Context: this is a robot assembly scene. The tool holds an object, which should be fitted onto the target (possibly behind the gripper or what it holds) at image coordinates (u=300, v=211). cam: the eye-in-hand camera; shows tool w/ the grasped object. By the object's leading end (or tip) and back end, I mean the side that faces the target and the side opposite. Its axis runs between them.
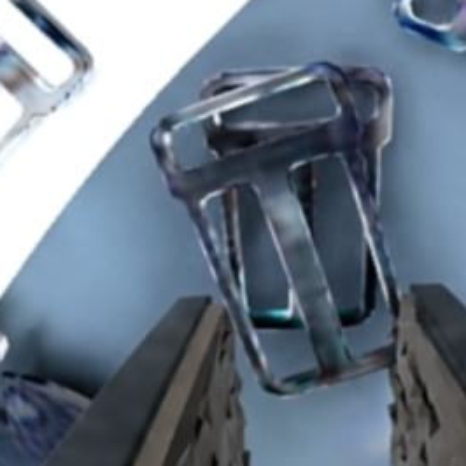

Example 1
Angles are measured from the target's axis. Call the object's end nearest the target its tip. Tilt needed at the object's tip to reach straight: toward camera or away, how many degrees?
Toward, 15°
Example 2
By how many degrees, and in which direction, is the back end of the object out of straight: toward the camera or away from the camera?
15°, toward the camera
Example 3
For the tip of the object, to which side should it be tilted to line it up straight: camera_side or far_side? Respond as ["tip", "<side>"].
["tip", "camera_side"]
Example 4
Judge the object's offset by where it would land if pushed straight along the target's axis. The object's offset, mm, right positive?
-0.7 mm
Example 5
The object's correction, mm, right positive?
0.7 mm
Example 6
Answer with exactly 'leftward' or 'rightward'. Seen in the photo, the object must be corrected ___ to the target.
rightward
